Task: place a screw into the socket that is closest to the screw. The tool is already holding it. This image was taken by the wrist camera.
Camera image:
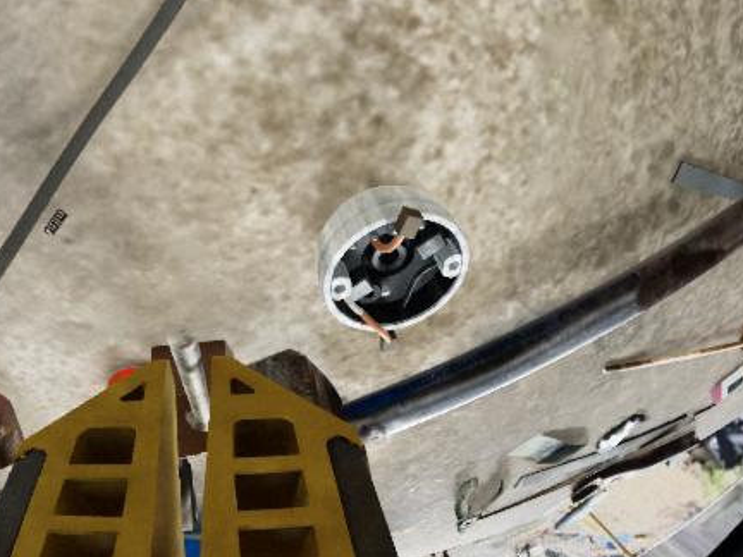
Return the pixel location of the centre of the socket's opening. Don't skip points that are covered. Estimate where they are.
[203, 416]
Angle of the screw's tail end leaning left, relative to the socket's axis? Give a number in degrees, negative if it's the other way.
3
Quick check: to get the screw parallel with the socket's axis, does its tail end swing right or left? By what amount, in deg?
Right, 3°
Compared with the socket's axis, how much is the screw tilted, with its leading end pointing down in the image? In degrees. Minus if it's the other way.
11
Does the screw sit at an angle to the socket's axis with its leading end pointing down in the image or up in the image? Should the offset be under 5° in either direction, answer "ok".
Down
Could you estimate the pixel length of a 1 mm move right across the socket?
2.8
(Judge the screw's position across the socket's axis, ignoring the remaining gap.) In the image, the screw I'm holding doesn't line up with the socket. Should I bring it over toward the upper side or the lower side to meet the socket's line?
upper
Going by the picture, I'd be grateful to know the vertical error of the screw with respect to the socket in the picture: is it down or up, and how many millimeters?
Down, 2 mm
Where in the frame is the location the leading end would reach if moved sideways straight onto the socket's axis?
[202, 413]
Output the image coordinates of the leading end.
[204, 419]
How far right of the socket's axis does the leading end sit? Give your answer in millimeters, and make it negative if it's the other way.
1
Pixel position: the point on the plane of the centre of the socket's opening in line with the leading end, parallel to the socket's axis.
[205, 422]
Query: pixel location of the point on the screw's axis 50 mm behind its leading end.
[189, 363]
